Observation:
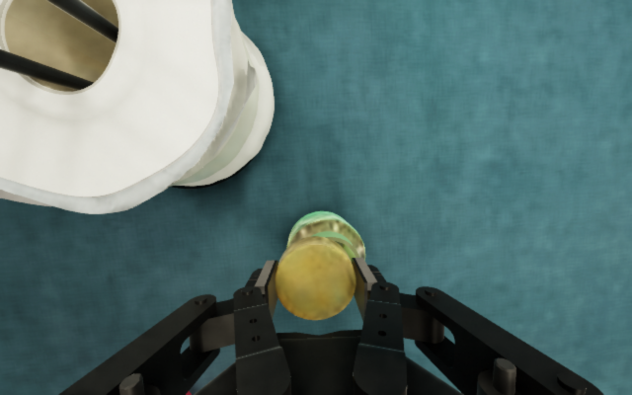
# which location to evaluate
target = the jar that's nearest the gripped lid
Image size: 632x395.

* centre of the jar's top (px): (329, 268)
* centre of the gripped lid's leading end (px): (315, 272)
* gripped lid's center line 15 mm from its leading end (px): (315, 283)
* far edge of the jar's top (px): (336, 297)
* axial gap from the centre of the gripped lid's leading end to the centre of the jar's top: 3.1 mm
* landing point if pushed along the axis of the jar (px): (314, 269)
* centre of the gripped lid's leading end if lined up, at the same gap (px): (330, 270)
